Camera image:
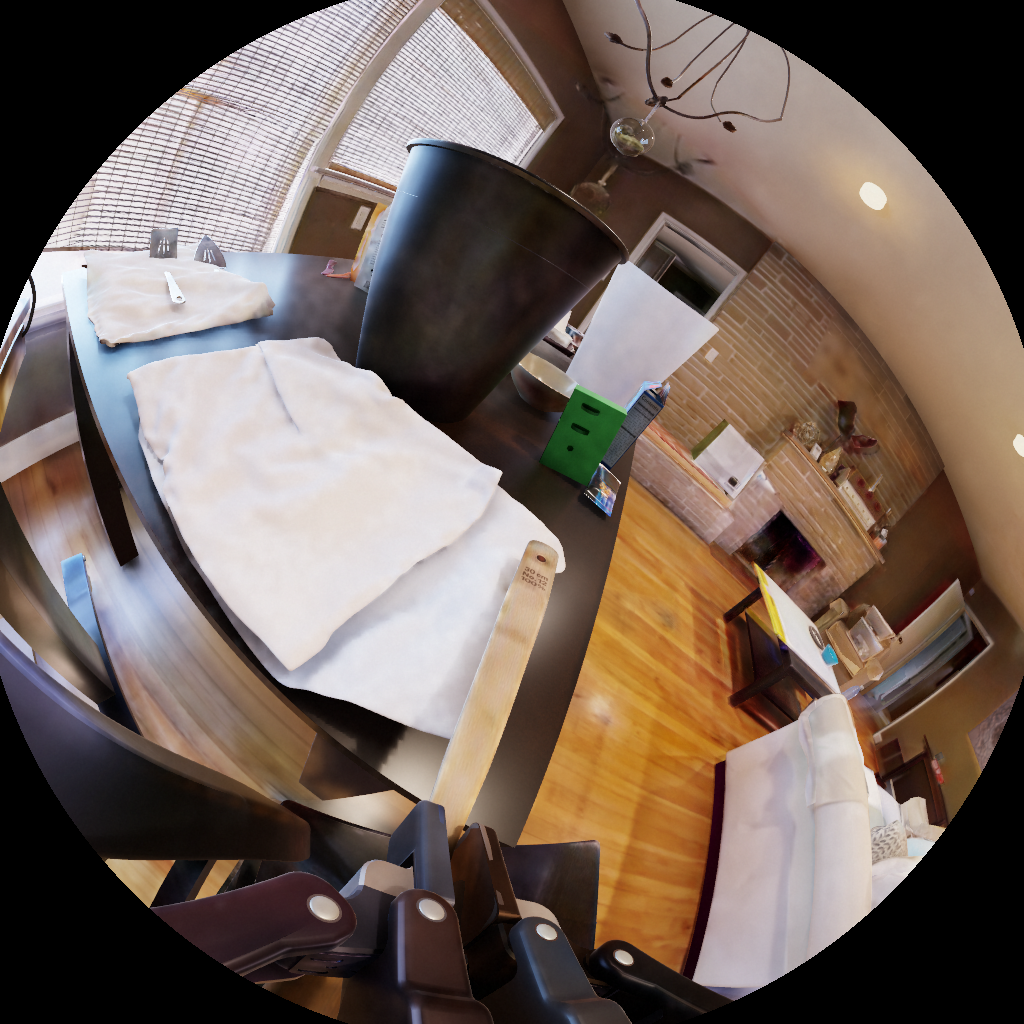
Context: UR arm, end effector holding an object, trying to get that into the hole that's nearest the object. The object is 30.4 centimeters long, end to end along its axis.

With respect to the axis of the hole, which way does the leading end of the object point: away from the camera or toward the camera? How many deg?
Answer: Away, 7.8 deg
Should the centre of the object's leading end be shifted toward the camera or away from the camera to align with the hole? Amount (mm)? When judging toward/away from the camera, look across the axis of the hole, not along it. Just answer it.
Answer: Toward, 5.3 mm
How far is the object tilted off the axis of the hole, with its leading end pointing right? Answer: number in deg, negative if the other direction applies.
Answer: -0.1
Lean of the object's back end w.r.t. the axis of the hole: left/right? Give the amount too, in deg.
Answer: Right, 0.1 deg
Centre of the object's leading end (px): (543, 547)
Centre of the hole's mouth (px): (579, 429)
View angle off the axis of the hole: 18.0 deg
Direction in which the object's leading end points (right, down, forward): [0.22, -0.38, 0.90]
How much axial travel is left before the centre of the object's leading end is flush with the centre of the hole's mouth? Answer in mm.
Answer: Hard to tell at this size: roughly 225 to 272 mm. A closer look would settle it.
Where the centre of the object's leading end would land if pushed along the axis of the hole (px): (579, 433)
